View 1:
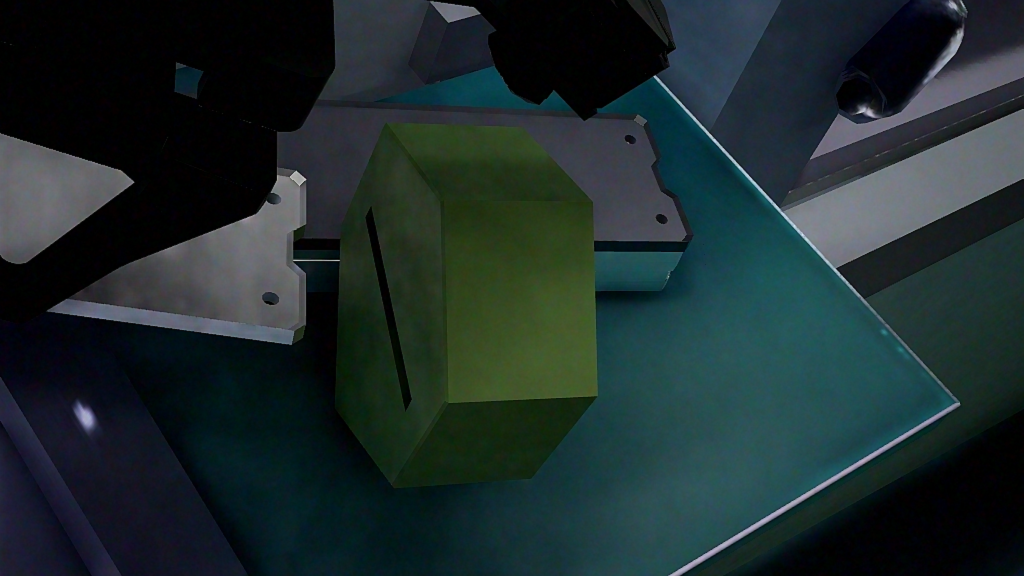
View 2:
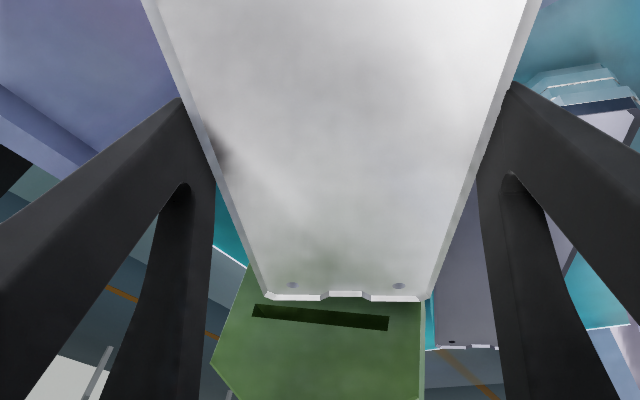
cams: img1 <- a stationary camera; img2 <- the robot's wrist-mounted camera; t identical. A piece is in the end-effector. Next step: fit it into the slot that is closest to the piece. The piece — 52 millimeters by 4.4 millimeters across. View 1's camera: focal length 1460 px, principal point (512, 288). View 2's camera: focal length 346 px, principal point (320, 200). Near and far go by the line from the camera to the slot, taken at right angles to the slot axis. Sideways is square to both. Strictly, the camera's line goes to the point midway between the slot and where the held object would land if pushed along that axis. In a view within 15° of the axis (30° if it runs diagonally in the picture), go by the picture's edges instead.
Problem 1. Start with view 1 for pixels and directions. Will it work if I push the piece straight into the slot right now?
Not yet. Tilt the piece's tail end 9.1° down in the image and 6.3° toward the camera, pivoting on its leading end. Twist it 9.6° clockwise, as seen from its tail end. Shift the piece 11.8 mm down in the image and 8.5 mm toward the camera. Then push it straight in.
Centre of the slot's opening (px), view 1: (387, 304)
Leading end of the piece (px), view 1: (305, 254)
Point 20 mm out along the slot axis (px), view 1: (303, 306)
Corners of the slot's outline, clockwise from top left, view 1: (370, 204), (411, 400), (405, 411), (365, 217)
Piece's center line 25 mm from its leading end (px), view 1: (197, 238)
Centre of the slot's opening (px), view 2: (316, 316)
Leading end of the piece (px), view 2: (345, 294)
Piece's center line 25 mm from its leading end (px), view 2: (344, 252)
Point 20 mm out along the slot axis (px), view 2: (300, 290)
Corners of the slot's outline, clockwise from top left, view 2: (255, 303), (389, 316), (388, 331), (250, 316)
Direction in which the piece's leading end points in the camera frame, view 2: [0.07, 0.66, 0.75]
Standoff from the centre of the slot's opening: 17.1 mm
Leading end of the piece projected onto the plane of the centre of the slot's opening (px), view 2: (355, 317)
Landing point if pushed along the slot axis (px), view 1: (375, 254)
